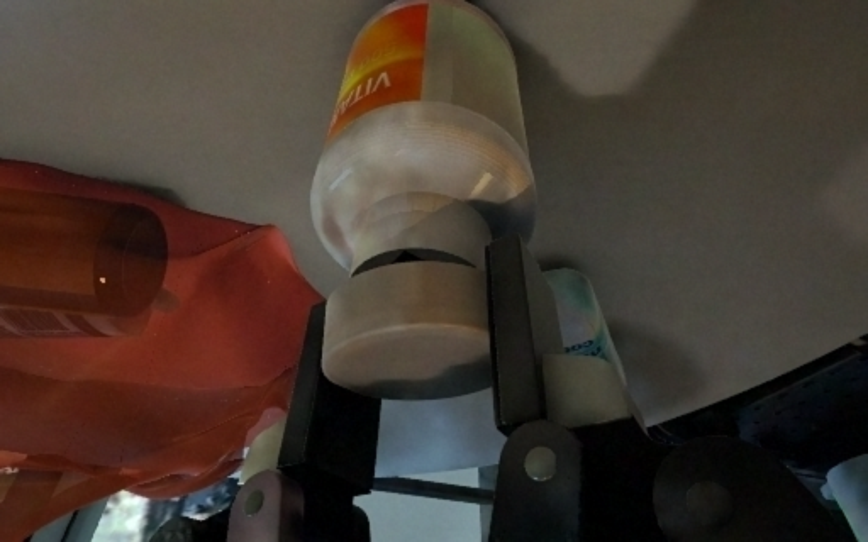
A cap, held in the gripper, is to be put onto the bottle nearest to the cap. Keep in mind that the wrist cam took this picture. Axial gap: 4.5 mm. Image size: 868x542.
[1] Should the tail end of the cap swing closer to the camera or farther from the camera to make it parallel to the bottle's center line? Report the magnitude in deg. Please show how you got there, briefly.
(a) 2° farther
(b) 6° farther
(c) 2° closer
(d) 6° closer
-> If it were straight, the cap would be seen about 56° from end-on
It's seen about 62° from end-on
Its tail end leans 62 - 56 = 6° farther from the camera, so its leading end points closer to the camera
Final answer: d
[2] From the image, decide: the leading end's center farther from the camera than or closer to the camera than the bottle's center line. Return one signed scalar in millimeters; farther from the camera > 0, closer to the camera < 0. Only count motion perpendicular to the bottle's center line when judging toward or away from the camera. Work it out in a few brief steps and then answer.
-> Leading end at [420, 312], bottle at [419, 295]
Gap along the axis ≈ 4.5 mm
Pushed straight on, it lands at [421, 295]
Its miss has a component of 0.1 px farther from the camera
Scale that way ≈ 2.73 px/mm
Offset = 0.1 / 2.73 = 0.0 mm
Final answer: 0.0
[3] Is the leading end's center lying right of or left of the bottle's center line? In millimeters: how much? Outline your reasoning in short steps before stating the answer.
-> Leading end at [420, 312], bottle at [419, 295]
Gap along the axis ≈ 4.5 mm
Pushed straight on, it lands at [421, 295]
Its miss has a component of 2.2 px right
Scale that way ≈ 4.6 px/mm
Offset = 2.2 / 4.6 = 0.5 mm
Final answer: 0.5 mm right
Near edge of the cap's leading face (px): [424, 261]
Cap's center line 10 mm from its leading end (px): [422, 357]
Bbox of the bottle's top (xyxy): [348, 247, 490, 333]
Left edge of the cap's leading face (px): [326, 314]
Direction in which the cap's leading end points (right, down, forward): [-0.05, -0.84, 0.54]
